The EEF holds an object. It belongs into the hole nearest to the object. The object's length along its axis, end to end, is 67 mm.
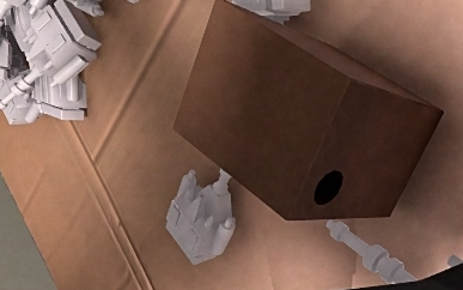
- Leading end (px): [329, 223]
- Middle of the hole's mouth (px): [328, 188]
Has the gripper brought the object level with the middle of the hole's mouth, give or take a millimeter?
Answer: No
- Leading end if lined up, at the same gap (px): [346, 201]
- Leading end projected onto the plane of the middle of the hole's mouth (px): [311, 210]
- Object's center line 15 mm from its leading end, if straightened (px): [372, 257]
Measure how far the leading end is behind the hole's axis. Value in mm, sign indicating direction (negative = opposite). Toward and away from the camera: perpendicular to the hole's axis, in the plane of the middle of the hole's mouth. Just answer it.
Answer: -0.2
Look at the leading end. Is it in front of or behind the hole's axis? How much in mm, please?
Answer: 0.2 mm in front
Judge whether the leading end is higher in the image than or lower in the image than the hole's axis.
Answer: Lower
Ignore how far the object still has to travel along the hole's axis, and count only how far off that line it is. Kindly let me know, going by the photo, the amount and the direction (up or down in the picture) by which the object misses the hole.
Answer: Down, 7.0 mm
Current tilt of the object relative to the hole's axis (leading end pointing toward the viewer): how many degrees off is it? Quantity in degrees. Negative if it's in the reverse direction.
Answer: -1.4
